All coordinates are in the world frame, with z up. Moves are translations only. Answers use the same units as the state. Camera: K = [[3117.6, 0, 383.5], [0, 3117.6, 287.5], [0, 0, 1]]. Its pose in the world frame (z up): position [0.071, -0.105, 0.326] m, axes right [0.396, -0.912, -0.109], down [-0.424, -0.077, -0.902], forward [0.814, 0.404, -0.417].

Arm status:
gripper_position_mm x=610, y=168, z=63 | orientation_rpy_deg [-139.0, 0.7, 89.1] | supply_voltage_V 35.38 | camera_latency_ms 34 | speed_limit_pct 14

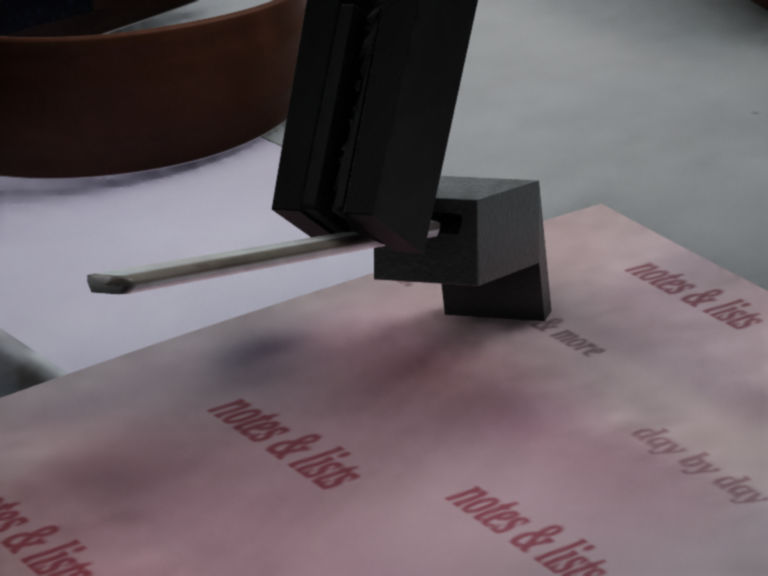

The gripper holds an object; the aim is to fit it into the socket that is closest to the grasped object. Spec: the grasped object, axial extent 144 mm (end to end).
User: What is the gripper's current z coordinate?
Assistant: 63

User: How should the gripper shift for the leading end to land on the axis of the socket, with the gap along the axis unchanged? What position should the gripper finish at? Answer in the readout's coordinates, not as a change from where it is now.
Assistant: x=610, y=167, z=63
